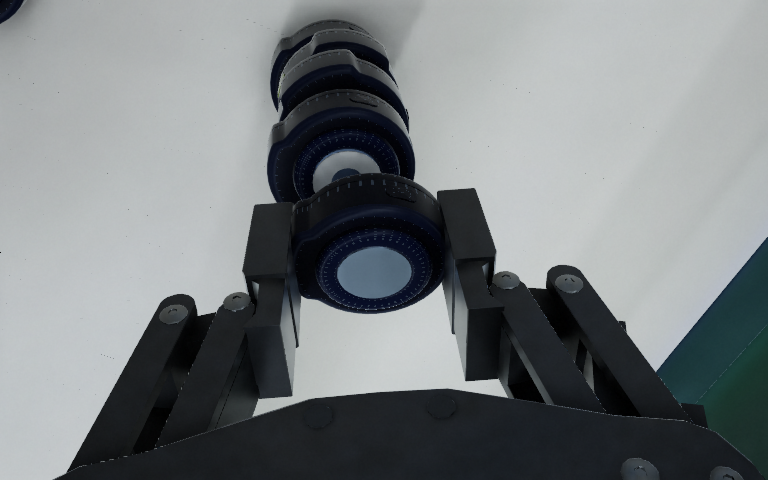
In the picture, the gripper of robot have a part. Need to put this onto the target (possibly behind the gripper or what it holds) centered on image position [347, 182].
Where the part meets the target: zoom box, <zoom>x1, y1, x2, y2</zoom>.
<zoom>240, 120, 490, 370</zoom>
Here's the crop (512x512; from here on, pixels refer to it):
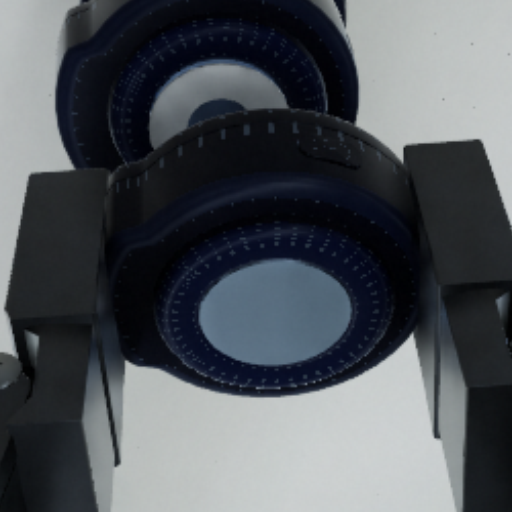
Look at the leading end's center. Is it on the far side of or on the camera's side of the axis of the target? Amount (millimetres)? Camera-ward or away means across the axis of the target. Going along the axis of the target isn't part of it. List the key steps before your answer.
Leading end at (258, 223), target at (220, 128)
Gap along the axis ≈ 10.0 mm
Pushed straight on, it lands at (249, 168)
Its miss has a component of 43.7 px away from the camera
Scale that way ≈ 8.45 px/mm
Offset = 43.7 / 8.45 = 5.2 mm
Final answer: Far side, 5.2 mm
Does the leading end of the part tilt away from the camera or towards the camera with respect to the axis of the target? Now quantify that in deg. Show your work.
If it were straight, the part would be seen about 35° from end-on
It's seen about 44° from end-on
Its back end leans 44 - 35 = 9° away from the camera, so its leading end points towards the camera
Final answer: Towards, 9 deg
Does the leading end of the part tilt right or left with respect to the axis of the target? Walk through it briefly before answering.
Leading end at (258, 223)
10 mm back along its center line: (264, 298)
If it were straight, that would be at (269, 285)
The difference has a component of 6.8 px left
At about 10.96 px/mm, that's 6.8 / 10.96 = 0.6 mm
Its back end leans asin(0.6 / 10) = 3° that way, so its leading end points right
Final answer: Right
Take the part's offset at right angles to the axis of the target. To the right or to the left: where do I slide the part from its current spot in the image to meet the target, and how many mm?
To the left, 2.3 mm
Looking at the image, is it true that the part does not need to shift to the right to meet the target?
Yes
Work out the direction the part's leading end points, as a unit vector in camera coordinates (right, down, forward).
[-0.07, -0.70, 0.71]
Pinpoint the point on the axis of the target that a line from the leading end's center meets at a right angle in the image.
(228, 182)
